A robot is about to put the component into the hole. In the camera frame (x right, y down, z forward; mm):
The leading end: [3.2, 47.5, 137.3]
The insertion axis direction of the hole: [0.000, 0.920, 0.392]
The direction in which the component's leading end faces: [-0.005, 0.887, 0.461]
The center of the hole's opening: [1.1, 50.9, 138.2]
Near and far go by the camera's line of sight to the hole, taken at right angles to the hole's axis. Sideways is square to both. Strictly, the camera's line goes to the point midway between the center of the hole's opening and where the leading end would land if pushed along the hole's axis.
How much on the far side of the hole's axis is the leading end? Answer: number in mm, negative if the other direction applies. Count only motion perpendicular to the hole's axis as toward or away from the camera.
0.5

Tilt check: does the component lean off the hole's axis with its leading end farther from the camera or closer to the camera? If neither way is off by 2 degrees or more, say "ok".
farther

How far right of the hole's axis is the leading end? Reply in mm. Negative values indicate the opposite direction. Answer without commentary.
2.1
